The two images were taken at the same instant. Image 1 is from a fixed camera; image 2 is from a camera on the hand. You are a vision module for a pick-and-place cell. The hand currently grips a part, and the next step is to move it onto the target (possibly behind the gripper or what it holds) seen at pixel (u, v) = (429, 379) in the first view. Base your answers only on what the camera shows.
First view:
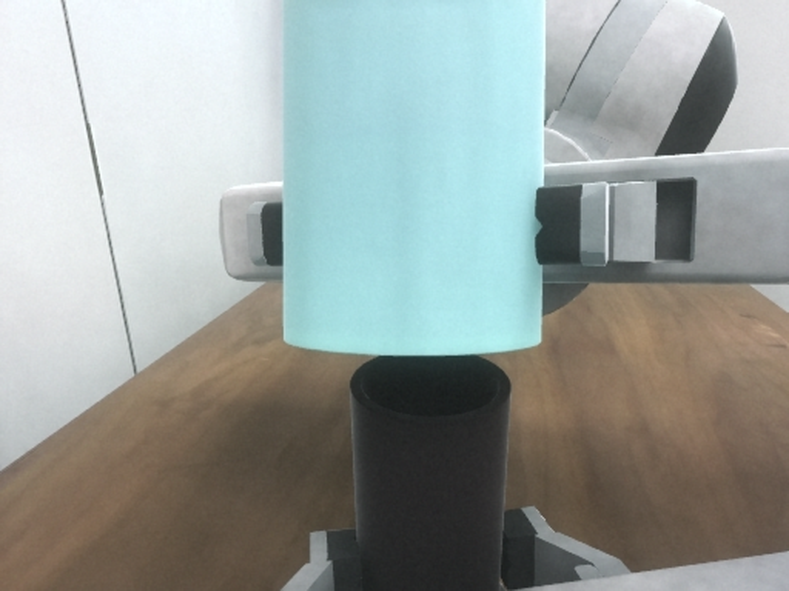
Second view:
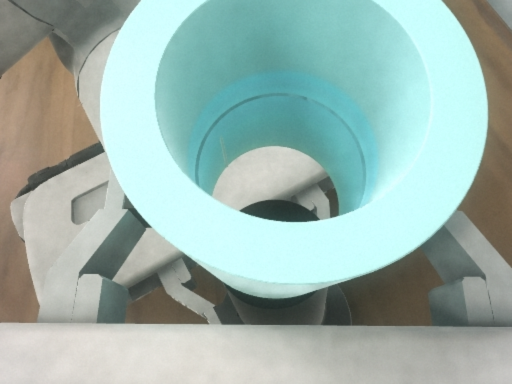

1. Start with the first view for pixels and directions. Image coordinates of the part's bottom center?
(411, 337)
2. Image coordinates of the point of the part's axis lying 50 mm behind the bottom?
(412, 138)
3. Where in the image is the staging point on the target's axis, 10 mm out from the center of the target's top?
(429, 346)
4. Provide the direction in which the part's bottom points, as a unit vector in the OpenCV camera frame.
[0.00, 1.00, 0.04]
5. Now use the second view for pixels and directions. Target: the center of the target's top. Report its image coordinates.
(272, 249)
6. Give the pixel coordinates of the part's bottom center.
(274, 205)
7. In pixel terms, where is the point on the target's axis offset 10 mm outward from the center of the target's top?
(271, 238)
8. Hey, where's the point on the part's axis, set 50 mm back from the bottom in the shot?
(282, 153)
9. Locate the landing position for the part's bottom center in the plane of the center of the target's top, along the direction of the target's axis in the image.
(276, 226)
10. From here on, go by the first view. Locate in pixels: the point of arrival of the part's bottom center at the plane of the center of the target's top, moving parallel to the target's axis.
(412, 394)
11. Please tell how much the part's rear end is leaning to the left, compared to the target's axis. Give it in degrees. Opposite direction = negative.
-1
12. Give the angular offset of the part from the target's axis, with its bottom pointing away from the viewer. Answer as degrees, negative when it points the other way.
-16
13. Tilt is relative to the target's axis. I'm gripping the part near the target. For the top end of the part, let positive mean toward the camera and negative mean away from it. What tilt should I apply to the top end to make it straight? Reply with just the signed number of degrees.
16
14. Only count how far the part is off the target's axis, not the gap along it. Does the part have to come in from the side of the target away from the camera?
No
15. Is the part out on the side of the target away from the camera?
No
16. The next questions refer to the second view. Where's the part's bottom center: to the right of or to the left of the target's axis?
Right
